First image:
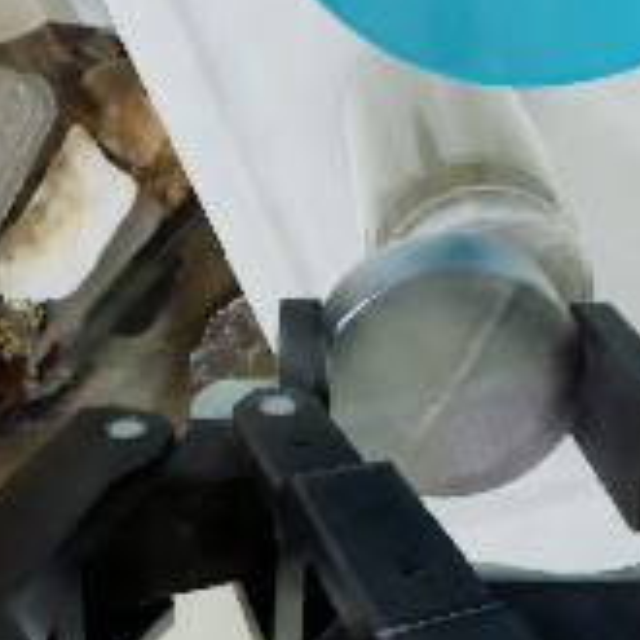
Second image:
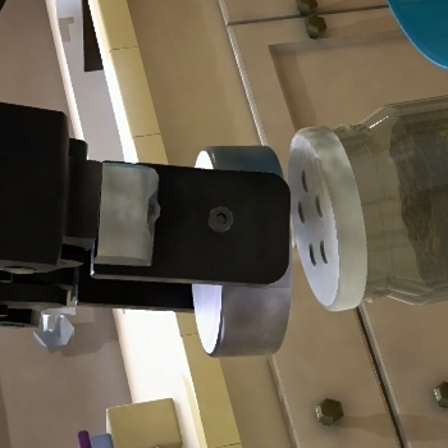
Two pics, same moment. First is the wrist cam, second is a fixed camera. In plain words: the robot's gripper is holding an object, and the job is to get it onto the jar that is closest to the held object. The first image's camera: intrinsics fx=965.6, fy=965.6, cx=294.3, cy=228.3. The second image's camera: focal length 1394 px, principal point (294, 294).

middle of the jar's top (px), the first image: (489, 306)
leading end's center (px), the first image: (438, 347)
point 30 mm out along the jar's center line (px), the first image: (524, 420)
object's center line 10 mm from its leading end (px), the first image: (447, 376)
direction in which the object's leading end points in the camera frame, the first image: [-0.02, -0.38, 0.92]
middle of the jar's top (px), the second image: (312, 221)
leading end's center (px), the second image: (270, 250)
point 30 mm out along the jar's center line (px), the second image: (170, 246)
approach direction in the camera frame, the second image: [0.96, -0.18, 0.22]
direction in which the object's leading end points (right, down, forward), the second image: [0.97, -0.03, 0.22]
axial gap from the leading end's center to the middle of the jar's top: 8 mm
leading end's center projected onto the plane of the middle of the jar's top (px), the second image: (305, 244)
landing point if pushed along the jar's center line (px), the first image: (432, 320)
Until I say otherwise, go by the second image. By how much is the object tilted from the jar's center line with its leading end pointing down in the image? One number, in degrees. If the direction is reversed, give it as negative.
+8
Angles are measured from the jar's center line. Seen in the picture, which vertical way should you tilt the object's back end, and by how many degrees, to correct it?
Down, 8°
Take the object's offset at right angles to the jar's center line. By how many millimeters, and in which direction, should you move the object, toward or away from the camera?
10 mm toward the camera
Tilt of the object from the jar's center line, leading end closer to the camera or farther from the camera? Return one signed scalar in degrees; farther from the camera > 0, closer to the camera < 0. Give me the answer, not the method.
0
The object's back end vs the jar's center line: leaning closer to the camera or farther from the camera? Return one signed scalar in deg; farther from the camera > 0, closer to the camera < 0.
0
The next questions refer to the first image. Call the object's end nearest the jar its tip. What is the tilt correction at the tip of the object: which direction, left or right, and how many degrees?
Right, 3°
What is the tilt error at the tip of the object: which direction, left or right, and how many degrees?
Left, 3°
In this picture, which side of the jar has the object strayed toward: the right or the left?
It has strayed toward the left.
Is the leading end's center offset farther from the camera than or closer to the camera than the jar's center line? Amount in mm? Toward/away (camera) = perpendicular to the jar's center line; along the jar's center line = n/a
0 mm
